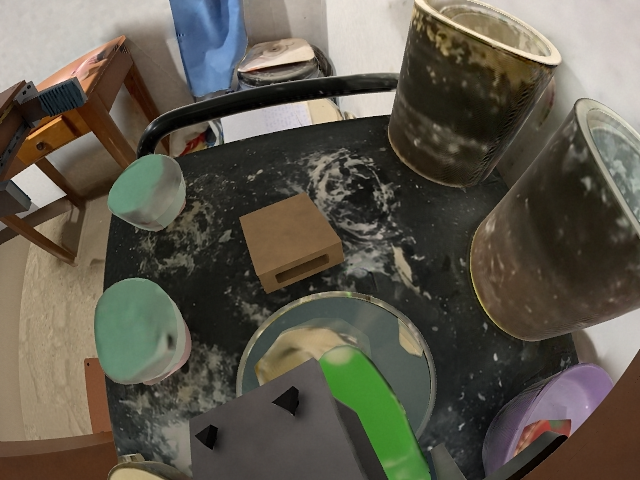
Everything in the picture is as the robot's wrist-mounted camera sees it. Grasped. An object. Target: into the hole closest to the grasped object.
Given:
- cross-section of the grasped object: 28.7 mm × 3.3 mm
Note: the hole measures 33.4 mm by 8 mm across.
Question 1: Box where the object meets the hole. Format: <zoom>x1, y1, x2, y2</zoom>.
<zoom>110, 120, 470, 480</zoom>
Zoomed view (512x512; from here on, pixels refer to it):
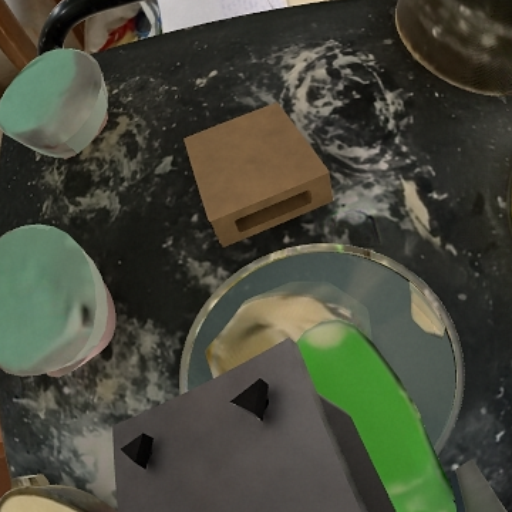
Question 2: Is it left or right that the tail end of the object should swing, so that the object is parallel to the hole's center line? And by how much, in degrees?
1° left
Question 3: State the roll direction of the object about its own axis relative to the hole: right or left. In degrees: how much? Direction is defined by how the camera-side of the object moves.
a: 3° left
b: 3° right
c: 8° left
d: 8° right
b
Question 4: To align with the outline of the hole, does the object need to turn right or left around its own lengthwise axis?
Left
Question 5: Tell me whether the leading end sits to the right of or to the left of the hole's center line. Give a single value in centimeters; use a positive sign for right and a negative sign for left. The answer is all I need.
-0.48
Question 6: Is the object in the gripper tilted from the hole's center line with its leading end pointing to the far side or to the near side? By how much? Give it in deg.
9° to the near side
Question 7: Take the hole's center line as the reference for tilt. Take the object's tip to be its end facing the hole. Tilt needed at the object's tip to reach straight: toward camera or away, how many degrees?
Away, 9°
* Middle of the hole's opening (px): [274, 211]
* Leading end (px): [317, 324]
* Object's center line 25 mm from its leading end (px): [353, 390]
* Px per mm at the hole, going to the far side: 1.7
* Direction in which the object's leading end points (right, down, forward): [-0.42, -0.67, 0.61]
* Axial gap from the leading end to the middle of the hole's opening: 5.36 cm
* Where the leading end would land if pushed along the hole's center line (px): [263, 216]
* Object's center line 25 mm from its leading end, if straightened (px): [350, 389]
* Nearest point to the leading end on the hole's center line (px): [330, 317]
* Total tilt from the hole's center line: 9°
